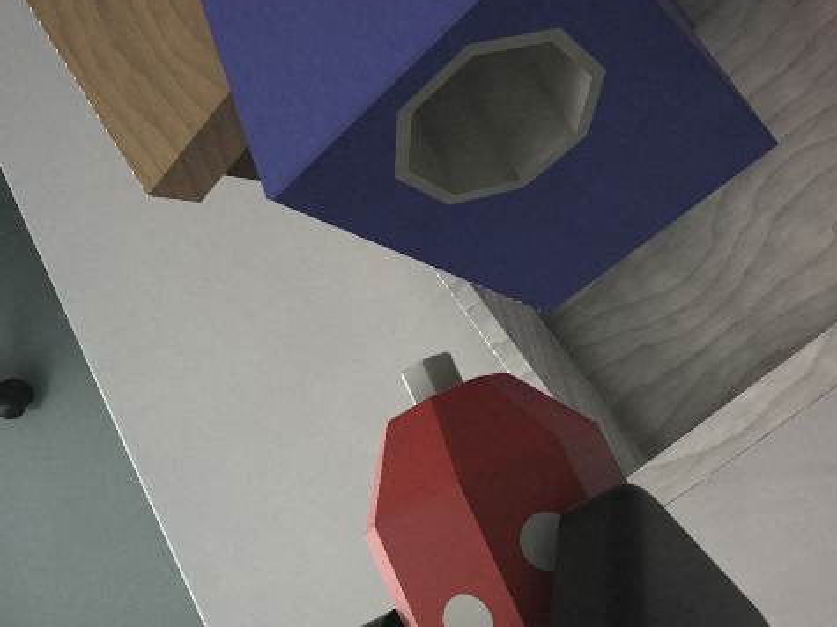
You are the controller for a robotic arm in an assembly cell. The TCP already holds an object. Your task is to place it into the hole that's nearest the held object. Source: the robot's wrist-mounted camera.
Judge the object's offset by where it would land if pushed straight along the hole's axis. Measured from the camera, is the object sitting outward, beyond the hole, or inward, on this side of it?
Inward

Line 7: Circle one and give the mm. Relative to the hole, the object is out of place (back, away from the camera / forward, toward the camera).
Forward, toward the camera, 10.3 mm

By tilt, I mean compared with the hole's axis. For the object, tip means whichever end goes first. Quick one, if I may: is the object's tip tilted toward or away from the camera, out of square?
Toward

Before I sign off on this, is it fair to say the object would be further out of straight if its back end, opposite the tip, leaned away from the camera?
Yes

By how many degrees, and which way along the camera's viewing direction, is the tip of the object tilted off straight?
16° toward the camera

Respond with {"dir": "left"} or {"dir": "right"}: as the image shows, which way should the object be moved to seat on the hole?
{"dir": "right"}

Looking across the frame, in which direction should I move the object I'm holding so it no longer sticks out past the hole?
To the right.

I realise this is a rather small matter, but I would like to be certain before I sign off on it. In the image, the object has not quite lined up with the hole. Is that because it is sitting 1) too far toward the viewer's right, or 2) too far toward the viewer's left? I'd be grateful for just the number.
2
